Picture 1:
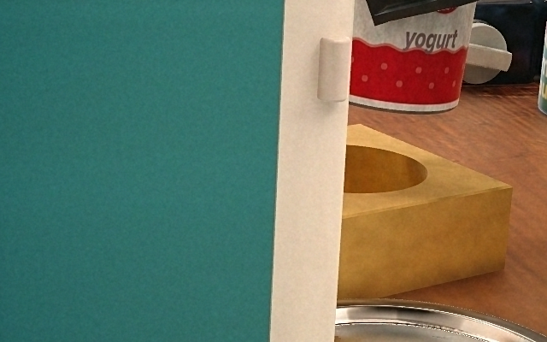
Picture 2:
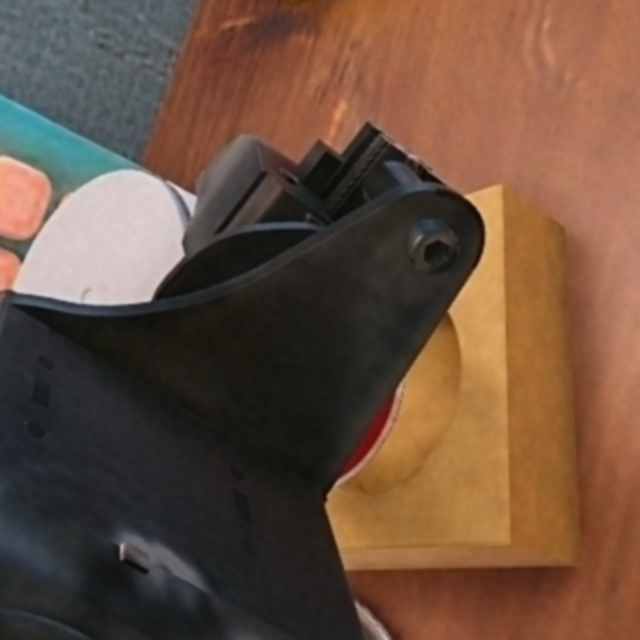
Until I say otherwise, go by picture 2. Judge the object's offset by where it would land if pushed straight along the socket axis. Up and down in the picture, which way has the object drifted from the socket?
Down
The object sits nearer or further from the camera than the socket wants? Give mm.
Nearer, 9 mm.
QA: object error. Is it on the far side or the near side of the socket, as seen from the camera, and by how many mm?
Near side, 9 mm
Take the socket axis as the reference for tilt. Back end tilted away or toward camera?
toward
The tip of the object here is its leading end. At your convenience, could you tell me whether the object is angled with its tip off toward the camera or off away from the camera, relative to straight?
Away
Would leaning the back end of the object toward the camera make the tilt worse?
Yes
